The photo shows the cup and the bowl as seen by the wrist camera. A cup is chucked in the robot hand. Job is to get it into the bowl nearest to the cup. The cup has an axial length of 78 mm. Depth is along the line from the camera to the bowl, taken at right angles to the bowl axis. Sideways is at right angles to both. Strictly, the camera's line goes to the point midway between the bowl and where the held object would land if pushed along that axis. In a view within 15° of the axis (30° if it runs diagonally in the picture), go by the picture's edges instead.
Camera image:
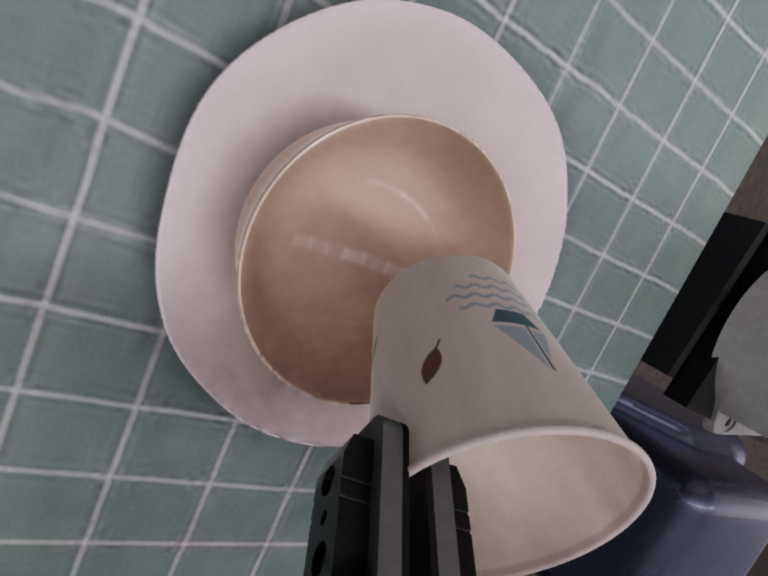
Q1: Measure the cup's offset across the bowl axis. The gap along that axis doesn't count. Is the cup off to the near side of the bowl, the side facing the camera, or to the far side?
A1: far

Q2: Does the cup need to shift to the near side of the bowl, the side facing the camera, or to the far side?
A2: near

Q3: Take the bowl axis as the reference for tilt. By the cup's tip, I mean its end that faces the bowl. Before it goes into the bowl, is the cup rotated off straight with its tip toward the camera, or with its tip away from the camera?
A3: It's rotated with its tip away from the camera.

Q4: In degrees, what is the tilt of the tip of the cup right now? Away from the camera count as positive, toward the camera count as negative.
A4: +2°

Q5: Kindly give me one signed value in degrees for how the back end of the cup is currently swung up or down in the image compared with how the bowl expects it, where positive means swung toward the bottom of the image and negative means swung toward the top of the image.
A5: +24°

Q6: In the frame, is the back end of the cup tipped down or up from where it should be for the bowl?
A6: down

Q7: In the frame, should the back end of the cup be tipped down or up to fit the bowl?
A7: up
